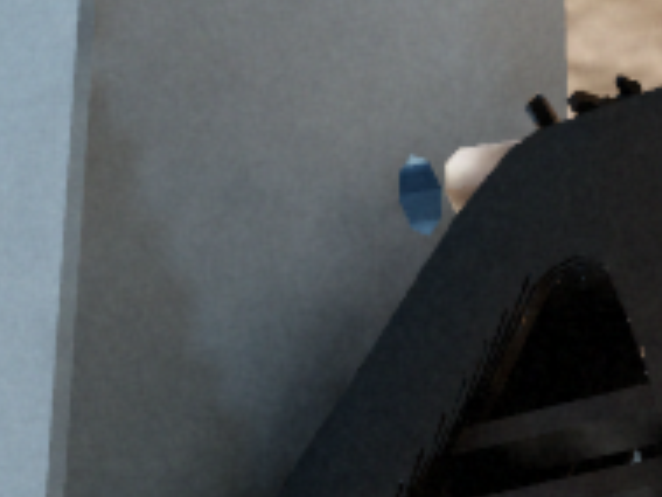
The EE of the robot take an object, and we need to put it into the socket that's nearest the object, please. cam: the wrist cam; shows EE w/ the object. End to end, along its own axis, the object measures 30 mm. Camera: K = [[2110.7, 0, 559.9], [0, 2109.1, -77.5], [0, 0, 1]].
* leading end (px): (461, 183)
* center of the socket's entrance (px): (420, 195)
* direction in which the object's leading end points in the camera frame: [-0.85, 0.18, 0.50]
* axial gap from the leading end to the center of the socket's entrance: 3.3 mm
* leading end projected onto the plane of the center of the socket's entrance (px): (419, 191)

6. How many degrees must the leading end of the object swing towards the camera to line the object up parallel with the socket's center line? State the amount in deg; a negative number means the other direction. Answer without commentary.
3

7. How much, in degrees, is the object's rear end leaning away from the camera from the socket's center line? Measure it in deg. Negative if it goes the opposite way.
-3

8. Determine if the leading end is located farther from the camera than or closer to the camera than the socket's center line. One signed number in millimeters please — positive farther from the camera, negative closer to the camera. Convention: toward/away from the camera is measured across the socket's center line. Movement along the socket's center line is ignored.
-0.1
